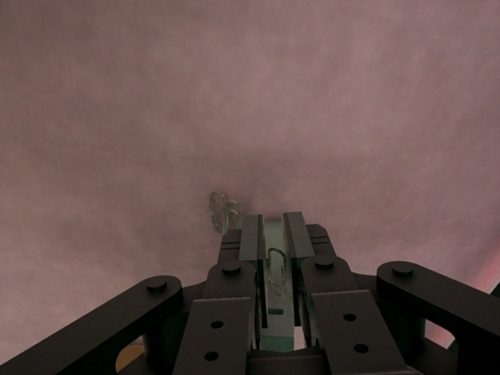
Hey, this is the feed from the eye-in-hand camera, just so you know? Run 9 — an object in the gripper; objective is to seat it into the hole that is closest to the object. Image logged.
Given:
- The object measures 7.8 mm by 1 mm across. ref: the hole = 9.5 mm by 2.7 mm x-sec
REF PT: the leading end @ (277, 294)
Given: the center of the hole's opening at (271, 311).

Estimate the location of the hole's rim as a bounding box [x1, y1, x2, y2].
[259, 307, 283, 314]

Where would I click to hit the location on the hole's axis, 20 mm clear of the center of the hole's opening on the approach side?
(270, 280)

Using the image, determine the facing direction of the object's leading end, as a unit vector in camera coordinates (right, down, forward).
[0.07, 0.71, 0.70]

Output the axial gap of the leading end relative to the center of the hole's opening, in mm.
10.4

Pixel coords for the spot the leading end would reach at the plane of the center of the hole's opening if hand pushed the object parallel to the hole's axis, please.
(278, 310)

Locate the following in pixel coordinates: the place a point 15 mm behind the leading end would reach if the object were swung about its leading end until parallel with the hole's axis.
(277, 269)

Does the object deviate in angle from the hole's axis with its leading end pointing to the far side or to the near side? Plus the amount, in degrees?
3.2 degrees to the far side

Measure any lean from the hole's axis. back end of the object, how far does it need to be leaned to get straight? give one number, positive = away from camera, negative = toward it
+3.2°

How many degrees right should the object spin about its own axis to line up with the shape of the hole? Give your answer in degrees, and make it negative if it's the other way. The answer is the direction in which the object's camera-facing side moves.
24.8

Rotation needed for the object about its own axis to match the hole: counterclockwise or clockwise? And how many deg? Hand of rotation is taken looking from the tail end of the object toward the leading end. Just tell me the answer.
24.8 degrees counterclockwise

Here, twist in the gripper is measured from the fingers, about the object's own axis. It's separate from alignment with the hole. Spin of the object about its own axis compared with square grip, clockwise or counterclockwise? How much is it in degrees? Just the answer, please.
31.5 degrees clockwise
